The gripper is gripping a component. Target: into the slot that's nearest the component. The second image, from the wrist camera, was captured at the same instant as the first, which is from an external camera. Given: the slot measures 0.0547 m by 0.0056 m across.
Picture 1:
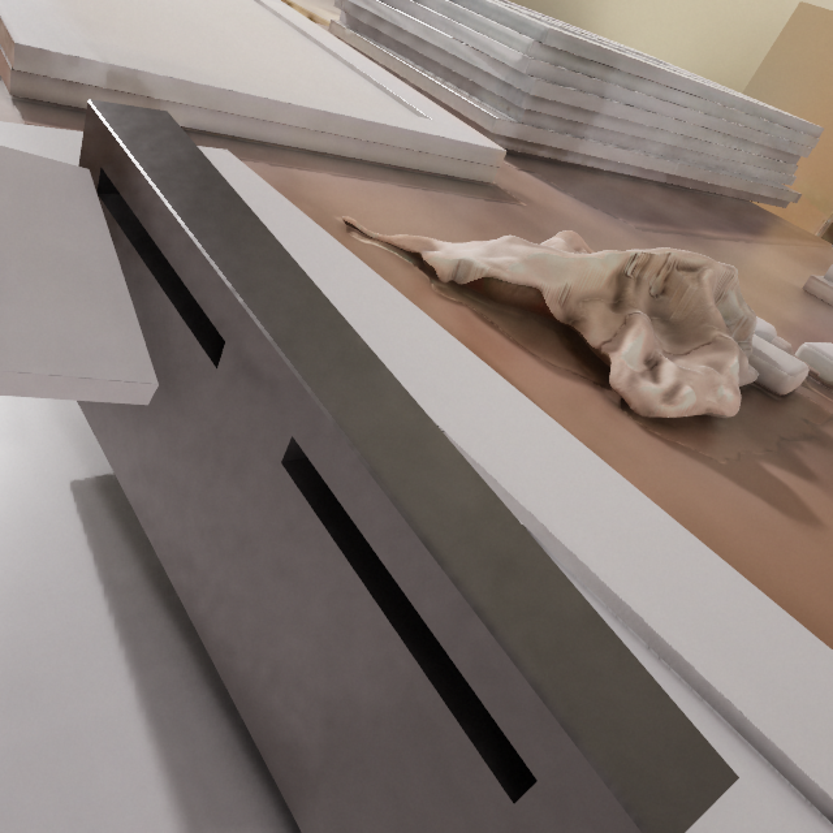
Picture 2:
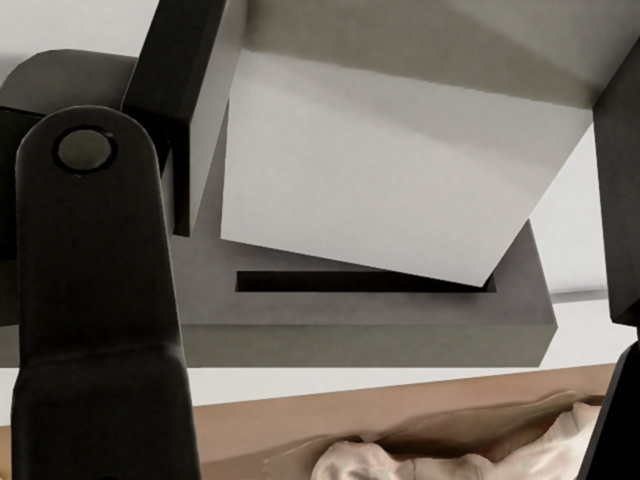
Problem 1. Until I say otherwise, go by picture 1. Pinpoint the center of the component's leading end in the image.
(115, 275)

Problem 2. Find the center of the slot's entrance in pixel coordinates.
(153, 259)

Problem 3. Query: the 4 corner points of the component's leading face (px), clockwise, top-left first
(89, 169), (159, 384), (147, 405), (81, 190)

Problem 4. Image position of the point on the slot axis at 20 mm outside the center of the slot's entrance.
(32, 257)

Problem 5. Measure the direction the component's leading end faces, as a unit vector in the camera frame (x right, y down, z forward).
[0.73, 0.05, 0.68]

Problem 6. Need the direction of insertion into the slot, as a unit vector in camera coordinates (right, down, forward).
[0.73, -0.13, 0.67]

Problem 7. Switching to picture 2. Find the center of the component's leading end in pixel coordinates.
(353, 253)

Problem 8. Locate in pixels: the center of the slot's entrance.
(365, 281)

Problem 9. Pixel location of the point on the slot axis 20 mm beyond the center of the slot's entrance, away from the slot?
(373, 218)

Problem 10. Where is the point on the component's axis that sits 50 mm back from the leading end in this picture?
(414, 80)

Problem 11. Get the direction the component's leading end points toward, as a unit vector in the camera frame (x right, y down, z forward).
[-0.14, 0.53, 0.84]

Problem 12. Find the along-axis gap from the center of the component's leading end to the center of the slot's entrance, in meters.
0.0076 m

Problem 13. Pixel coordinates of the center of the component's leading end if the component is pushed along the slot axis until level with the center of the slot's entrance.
(351, 276)

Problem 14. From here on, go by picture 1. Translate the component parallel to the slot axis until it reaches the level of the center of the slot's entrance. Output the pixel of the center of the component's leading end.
(159, 275)

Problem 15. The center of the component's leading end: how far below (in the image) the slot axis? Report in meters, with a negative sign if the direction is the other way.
0.0029

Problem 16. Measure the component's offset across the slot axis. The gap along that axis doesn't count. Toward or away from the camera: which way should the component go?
Away from the camera

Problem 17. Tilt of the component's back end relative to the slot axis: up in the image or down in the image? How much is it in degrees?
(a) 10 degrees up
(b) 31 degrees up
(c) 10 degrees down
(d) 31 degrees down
a

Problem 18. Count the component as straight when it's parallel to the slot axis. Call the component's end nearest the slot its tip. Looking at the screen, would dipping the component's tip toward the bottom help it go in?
No

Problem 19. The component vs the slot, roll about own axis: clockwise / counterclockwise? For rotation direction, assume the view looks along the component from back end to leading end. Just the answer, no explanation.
Clockwise

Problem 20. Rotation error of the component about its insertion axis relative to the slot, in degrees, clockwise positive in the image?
+8

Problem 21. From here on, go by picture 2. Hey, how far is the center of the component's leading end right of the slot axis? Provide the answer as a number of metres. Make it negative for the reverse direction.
-0.0032

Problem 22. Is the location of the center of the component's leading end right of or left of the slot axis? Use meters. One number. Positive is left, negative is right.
0.0032
